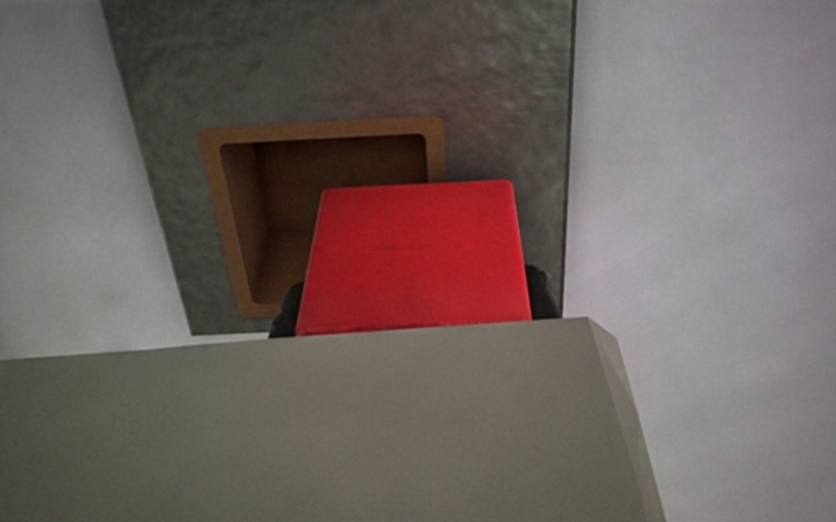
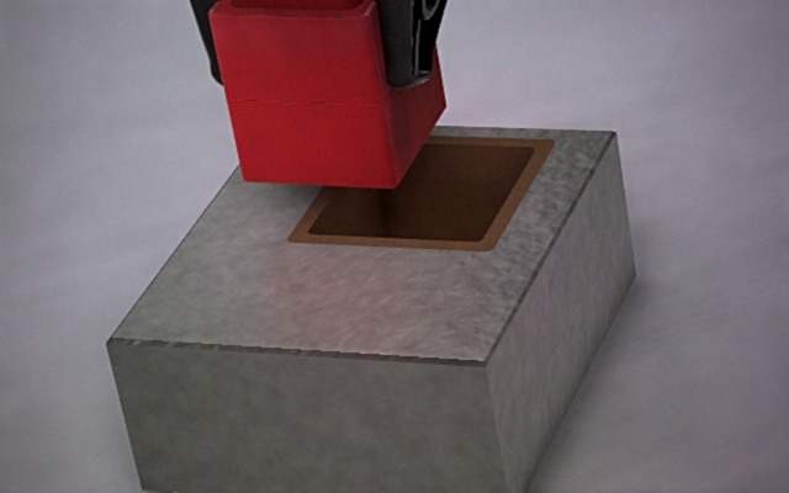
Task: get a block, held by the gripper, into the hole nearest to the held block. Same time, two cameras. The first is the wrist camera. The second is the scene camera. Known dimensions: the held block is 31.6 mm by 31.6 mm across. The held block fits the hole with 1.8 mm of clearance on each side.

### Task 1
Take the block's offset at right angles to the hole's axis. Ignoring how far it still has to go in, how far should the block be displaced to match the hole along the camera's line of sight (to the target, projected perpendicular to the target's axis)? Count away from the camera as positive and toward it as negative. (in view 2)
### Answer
-10 mm

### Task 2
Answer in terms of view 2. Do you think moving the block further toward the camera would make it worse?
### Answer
No
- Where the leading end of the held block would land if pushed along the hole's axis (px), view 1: (422, 235)
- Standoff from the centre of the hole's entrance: 8 mm
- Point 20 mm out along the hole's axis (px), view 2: (406, 98)
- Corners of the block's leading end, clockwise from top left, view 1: (320, 188), (512, 178), (513, 327), (342, 334)
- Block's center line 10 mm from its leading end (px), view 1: (421, 296)

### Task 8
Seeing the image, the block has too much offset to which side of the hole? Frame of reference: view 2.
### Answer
The left
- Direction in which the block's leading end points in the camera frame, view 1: [0.01, -0.58, 0.81]

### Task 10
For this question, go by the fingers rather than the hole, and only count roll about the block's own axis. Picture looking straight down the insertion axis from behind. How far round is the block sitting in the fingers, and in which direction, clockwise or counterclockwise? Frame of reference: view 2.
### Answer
2° clockwise

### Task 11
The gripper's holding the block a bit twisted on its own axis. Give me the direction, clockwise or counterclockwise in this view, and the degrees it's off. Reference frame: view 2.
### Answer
Clockwise, 2°

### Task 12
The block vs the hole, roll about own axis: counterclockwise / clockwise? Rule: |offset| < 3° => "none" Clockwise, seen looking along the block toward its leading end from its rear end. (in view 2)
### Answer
none

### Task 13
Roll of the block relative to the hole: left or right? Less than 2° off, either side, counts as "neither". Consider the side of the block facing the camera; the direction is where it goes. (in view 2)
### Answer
neither
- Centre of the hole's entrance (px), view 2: (423, 190)
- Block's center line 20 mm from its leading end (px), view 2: (328, 51)
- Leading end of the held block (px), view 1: (422, 261)
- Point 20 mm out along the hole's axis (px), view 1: (323, 293)
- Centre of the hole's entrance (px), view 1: (333, 224)
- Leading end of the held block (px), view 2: (345, 142)
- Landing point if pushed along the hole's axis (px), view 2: (352, 178)

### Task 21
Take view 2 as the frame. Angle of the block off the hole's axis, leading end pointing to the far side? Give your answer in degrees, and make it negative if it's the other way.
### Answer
1
